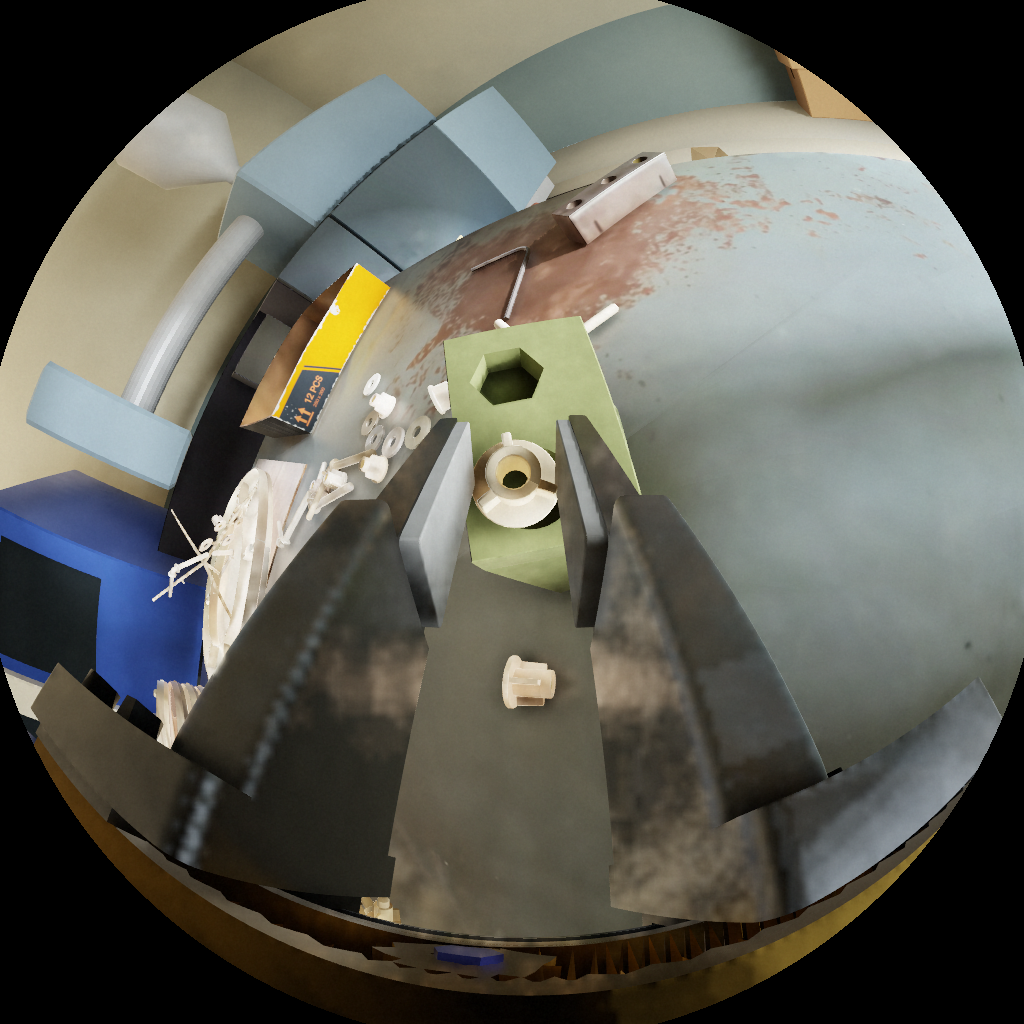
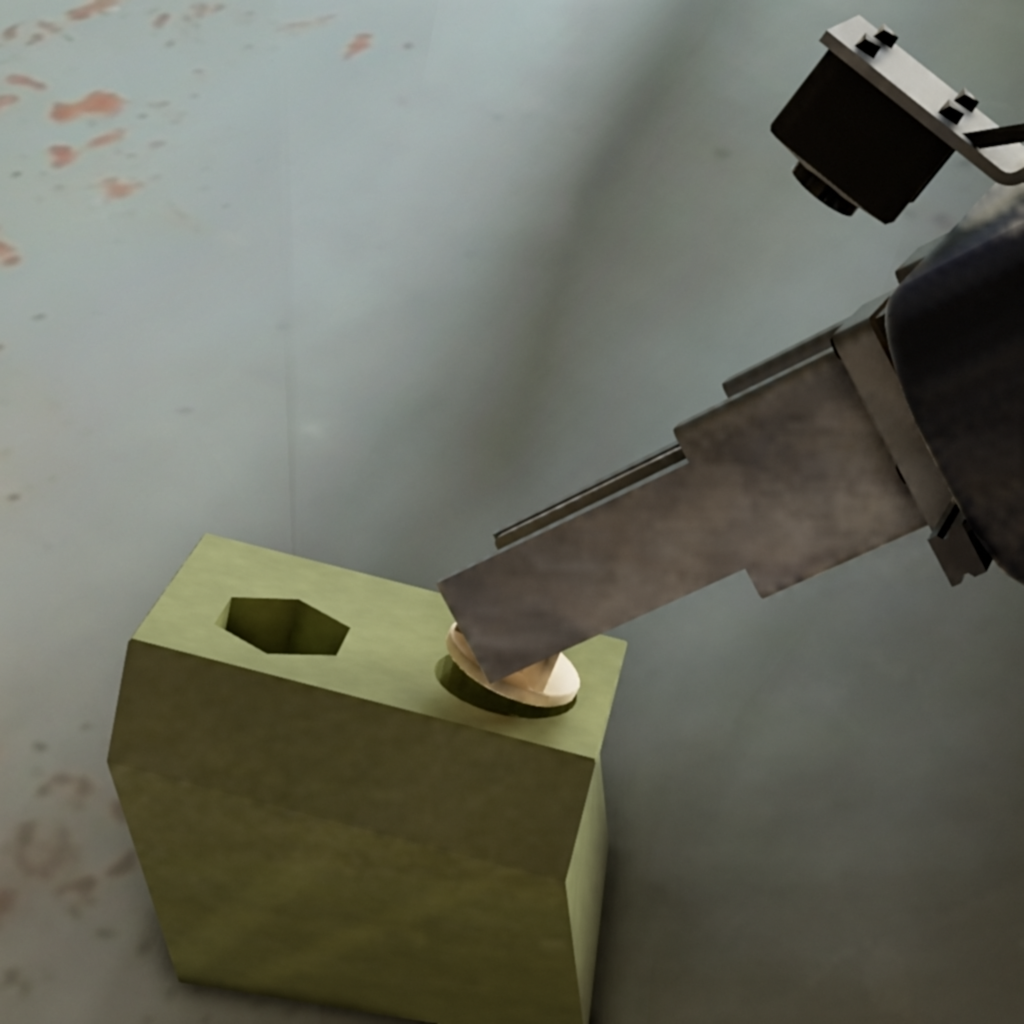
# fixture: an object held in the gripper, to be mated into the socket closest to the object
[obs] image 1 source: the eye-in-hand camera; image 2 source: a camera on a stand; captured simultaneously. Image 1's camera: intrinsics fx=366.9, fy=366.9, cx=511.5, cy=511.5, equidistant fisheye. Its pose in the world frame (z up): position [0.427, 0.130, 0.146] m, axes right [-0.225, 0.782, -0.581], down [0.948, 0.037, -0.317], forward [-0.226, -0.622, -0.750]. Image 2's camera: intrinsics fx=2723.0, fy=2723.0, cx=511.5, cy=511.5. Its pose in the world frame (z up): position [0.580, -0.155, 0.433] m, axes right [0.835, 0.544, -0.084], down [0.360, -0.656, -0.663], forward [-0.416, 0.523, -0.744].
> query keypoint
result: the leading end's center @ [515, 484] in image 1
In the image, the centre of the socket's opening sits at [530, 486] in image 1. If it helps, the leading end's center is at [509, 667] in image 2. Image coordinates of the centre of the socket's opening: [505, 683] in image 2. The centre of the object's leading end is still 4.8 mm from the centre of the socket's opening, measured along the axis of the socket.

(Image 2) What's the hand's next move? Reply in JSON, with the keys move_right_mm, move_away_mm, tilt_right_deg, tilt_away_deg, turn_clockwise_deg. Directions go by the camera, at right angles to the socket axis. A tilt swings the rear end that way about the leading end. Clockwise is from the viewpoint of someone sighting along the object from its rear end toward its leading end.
{"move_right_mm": -0.1, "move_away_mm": 3.8, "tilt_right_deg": -11, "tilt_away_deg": 0, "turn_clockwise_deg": 0}
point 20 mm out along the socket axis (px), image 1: [526, 458]
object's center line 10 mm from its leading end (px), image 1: [514, 478]
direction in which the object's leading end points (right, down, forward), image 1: [0.04, 0.07, 1.00]
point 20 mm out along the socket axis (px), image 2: [530, 578]
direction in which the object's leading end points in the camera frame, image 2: [-0.39, 0.85, 0.35]
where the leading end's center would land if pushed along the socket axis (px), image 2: [503, 692]
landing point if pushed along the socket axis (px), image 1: [517, 489]
